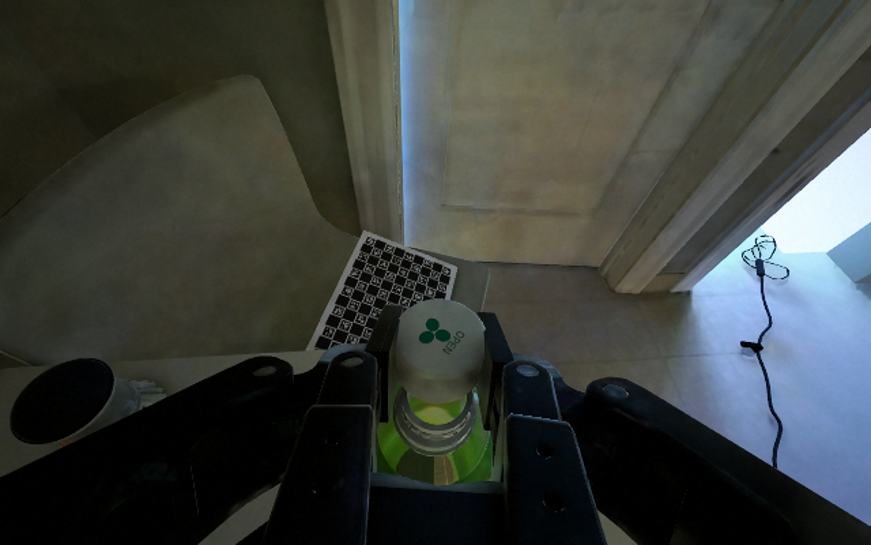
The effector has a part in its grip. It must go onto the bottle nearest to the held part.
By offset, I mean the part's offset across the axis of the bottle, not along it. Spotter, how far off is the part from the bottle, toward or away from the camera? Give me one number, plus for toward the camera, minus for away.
-8.3 mm
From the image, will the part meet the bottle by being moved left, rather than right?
No
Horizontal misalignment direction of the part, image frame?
left
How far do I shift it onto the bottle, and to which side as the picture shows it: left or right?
1.3 mm to the right
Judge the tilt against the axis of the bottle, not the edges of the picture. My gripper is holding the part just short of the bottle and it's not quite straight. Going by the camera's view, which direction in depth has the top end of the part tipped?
Away from the camera
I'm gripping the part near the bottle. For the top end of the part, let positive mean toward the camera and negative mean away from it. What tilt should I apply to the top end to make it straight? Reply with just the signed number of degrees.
6
